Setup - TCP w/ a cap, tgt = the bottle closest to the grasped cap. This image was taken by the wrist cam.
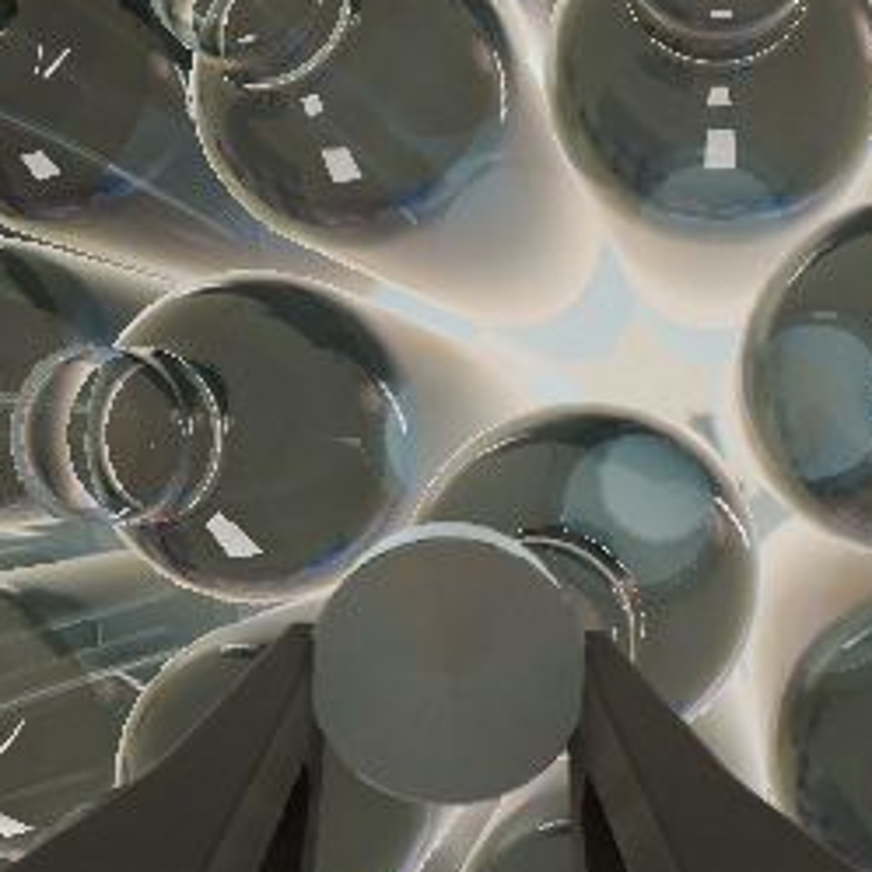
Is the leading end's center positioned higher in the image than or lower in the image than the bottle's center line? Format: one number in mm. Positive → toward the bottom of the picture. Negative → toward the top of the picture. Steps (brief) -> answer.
Leading end at [448, 642], bottle at [522, 651]
Gap along the axis ≈ 6.3 mm
Pushed straight on, it lands at [461, 632]
Its miss has a component of 16.0 px toward the top of the picture
Scale that way ≈ 8.15 px/mm
Offset = 16.0 / 8.15 = 2.0 mm
=> -2.0
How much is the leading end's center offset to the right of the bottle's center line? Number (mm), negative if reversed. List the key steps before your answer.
Leading end at [448, 642], bottle at [522, 651]
Gap along the axis ≈ 6.3 mm
Pushed straight on, it lands at [461, 632]
Its miss has a component of 60.7 px to the left
Scale that way ≈ 8.3 px/mm
Offset = 60.7 / 8.3 = 7.3 mm
=> -7.3
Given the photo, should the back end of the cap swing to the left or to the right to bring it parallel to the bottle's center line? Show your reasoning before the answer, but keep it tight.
Leading end at [448, 642]
10 mm back along its center line: [448, 661]
If it were straight, that would be at [425, 661]
The difference has a component of 21.8 px to the right
At about 9.33 px/mm, that's 21.8 / 9.33 = 2.3 mm
Its back end leans asin(2.3 / 10) = 13° that way, so its leading end points to the left
=> left
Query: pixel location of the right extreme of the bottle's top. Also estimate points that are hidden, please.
[626, 653]
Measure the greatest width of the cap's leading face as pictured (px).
245
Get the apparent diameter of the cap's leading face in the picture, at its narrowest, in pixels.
234
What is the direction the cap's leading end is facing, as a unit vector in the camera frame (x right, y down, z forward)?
[-0.02, 0.12, 0.99]
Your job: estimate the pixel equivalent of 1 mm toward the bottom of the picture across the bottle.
8.2
